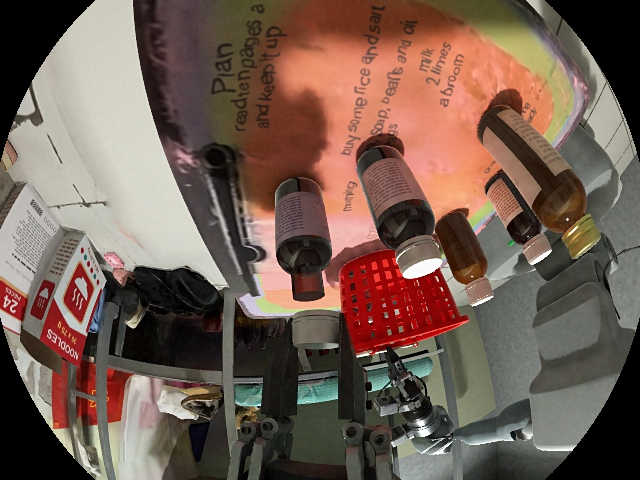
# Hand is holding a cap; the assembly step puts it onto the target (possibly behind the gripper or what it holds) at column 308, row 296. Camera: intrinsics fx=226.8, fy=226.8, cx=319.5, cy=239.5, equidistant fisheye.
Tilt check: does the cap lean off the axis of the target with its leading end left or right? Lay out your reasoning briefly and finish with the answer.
Leading end at (317,315)
10 mm back along its center line: (317,331)
If it were straight, that would be at (319,331)
The difference has a component of 2.0 px left
At about 1.71 px/mm, that's 2.0 / 1.71 = 1.2 mm
Its tail end leans asin(1.2 / 10) = 7° that way, so its leading end points right
=> right
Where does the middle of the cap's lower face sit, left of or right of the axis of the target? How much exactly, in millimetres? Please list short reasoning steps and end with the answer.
Leading end at (317,315), target at (308,296)
Gap along the axis ≈ 16.7 mm
Pushed straight on, it lands at (314,290)
Its miss has a component of 6.1 px right
Scale that way ≈ 1.54 px/mm
Offset = 6.1 / 1.54 = 4.0 mm
=> 4.0 mm right
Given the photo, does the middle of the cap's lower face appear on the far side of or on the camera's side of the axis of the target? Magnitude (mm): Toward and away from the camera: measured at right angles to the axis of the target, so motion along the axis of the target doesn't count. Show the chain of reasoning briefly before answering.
Leading end at (317,315), target at (308,296)
Gap along the axis ≈ 16.7 mm
Pushed straight on, it lands at (314,290)
Its miss has a component of 5.9 px towards the camera
Scale that way ≈ 0.51 px/mm
Offset = 5.9 / 0.51 = 11.6 mm
=> 11.6 mm to the camera's side
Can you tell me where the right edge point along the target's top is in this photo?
(325,294)
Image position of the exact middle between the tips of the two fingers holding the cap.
(317,315)
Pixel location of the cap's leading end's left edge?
(293,315)
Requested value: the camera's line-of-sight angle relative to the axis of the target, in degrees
71
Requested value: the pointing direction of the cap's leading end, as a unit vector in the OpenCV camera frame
[-0.01, -0.82, 0.57]
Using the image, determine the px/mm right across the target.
1.5
